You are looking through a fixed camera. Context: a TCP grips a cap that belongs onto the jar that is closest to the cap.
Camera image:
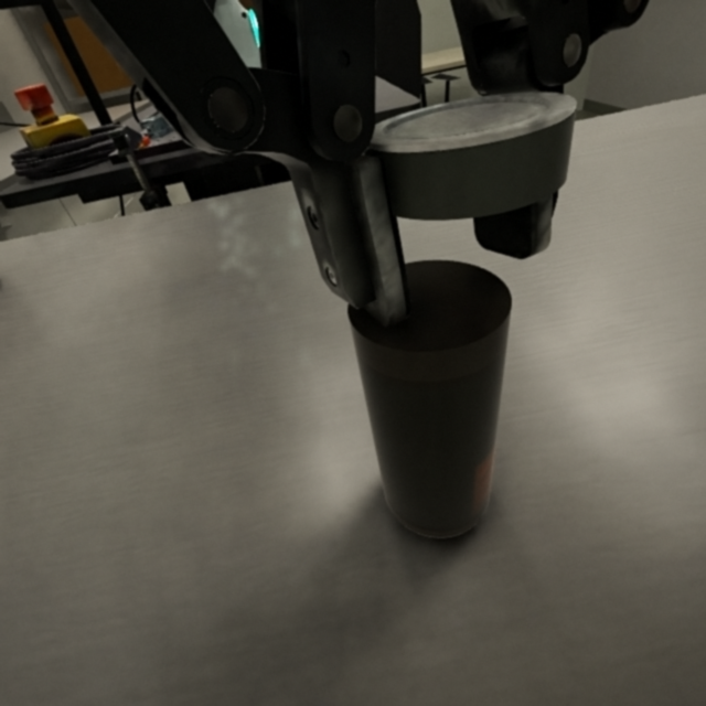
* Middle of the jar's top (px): [426, 299]
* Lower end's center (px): [462, 183]
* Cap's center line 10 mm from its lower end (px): [462, 132]
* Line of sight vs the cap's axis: 73 deg
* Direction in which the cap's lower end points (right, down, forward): [0.18, 0.77, 0.61]
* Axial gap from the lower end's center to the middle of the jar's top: 25.2 mm
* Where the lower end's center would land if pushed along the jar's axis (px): [461, 283]
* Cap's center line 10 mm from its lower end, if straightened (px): [463, 132]
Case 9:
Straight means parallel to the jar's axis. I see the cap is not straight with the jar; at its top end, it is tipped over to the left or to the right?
It is tipped to the left.
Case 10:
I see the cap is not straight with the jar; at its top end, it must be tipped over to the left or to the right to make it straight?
It must be tipped to the right.
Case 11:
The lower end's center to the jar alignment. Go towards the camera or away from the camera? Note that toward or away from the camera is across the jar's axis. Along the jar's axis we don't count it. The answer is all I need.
Towards
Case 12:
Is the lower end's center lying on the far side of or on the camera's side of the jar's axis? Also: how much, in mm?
Far side, 6.8 mm
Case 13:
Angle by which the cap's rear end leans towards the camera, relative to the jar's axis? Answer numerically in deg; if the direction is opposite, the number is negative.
-2
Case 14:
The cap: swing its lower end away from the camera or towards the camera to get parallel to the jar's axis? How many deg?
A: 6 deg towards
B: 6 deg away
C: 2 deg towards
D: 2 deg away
D
